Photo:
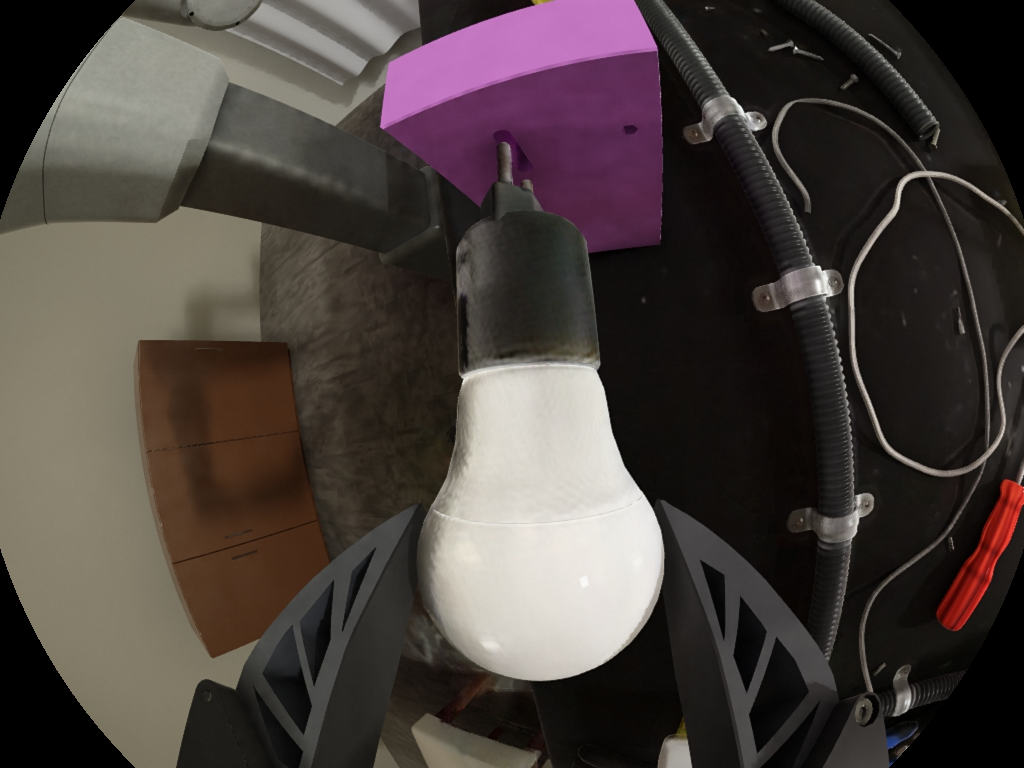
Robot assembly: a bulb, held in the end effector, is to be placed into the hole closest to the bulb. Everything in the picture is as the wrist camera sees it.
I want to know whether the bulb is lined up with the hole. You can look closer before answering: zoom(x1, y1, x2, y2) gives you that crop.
zoom(280, 40, 680, 440)
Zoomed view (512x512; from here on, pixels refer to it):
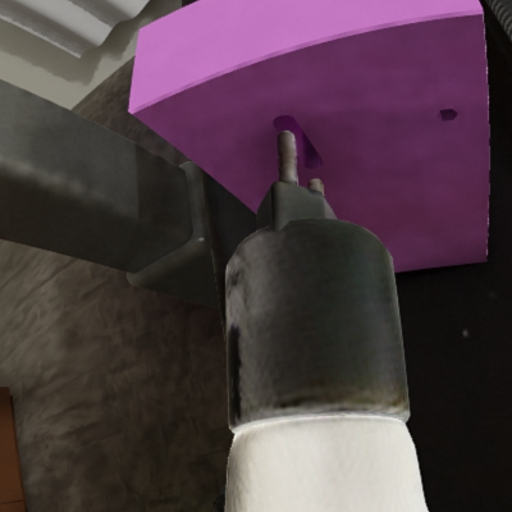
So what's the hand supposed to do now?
Swing the bulb's back end 7.9 degrees away from the camera, pivoting on its leading end. Move the bulb 2.8 mm toward the camera. Then push it straight in.
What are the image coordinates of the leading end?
x=301, y=159
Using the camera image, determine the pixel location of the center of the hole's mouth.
x=299, y=144
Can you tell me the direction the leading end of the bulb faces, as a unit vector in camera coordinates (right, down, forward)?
[-0.06, -0.99, 0.13]
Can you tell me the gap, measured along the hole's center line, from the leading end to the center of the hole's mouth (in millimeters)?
2.7
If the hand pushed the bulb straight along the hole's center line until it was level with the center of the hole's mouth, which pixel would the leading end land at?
x=300, y=150
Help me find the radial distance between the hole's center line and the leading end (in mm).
2.8
